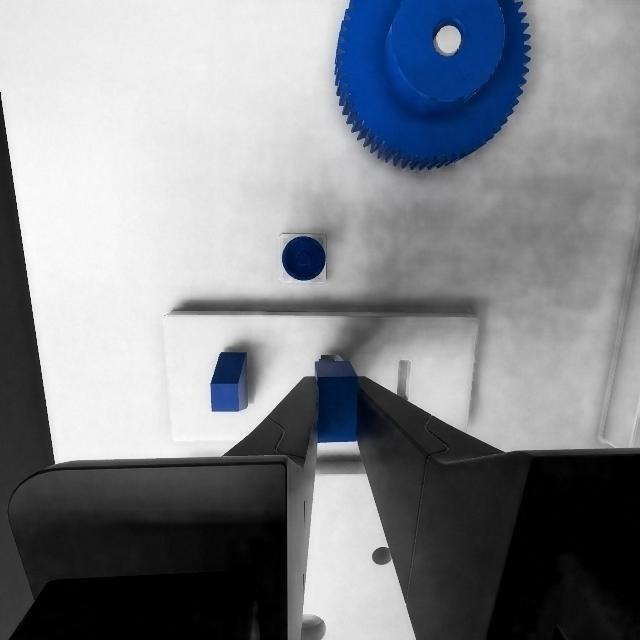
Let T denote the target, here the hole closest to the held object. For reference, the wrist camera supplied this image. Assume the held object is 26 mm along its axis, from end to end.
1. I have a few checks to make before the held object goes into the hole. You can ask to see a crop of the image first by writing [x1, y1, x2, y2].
[290, 330, 390, 430]
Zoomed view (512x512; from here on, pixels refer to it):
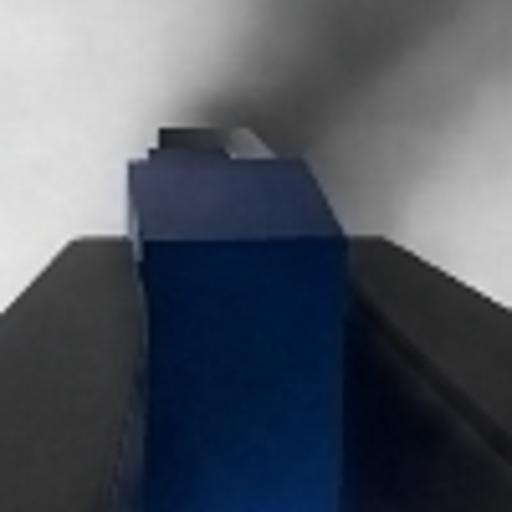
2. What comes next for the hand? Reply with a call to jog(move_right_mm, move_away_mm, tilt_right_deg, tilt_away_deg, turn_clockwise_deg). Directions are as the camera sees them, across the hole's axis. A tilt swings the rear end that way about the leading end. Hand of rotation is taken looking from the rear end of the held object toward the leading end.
jog(1.9, 0.4, -1, 1, 0)
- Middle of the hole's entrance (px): (225, 248)
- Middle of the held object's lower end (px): (200, 256)
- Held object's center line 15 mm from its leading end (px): (222, 335)
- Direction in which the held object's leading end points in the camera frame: [-0.07, -0.17, 0.98]
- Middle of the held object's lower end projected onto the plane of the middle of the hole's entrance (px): (199, 249)
